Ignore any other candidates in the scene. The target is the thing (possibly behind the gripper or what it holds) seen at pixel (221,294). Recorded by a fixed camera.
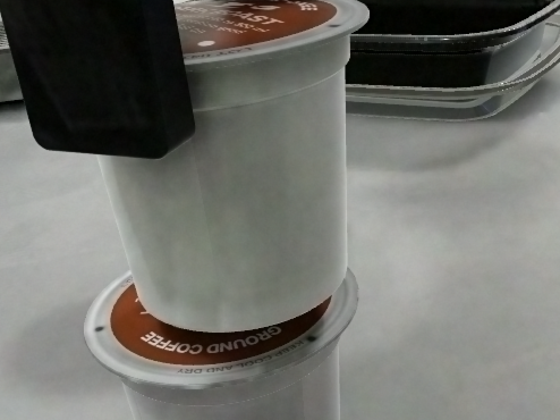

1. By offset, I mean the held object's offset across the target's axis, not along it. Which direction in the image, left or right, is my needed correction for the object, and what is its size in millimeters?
Left, 4 mm
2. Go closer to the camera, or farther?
Farther.
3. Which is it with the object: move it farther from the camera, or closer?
Move it farther from the camera, 4 mm.
